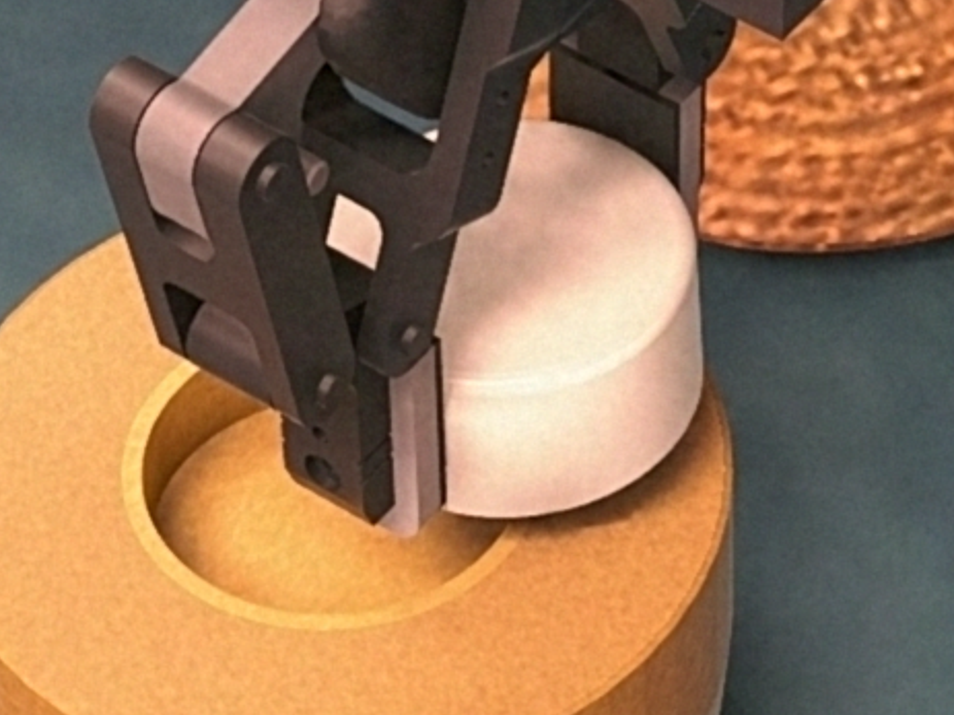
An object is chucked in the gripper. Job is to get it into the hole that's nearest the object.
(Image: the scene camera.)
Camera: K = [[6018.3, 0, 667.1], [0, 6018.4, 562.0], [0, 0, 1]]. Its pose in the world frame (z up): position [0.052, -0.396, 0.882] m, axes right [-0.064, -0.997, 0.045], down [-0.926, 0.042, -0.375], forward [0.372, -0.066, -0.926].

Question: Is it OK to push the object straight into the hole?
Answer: Not yet. Tilt the object's rear end 2.4° nearer to the camera, pivoting on its leading end. Move the object 26.6 mm to the left and 5.2 mm nearer to the camera. Then guide it straight in.
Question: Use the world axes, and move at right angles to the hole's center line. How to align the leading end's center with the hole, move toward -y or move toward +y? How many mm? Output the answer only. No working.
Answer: 26.5 mm +y
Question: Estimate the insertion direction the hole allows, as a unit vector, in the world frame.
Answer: [-0.31, -0.03, -0.95]
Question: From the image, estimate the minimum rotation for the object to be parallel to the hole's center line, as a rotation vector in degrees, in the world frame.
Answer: [2, -2, 0]
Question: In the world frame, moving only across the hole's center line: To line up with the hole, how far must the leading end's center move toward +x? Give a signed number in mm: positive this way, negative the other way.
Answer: -5.1
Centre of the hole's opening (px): (333, 465)
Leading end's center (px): (513, 379)
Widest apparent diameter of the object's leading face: 379 px
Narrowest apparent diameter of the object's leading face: 271 px
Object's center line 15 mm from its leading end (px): (507, 305)
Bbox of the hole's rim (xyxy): [141, 323, 525, 614]
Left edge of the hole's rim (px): (140, 477)
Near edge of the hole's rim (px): (340, 614)
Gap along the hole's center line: 10.6 mm
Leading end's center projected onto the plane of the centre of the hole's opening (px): (515, 427)
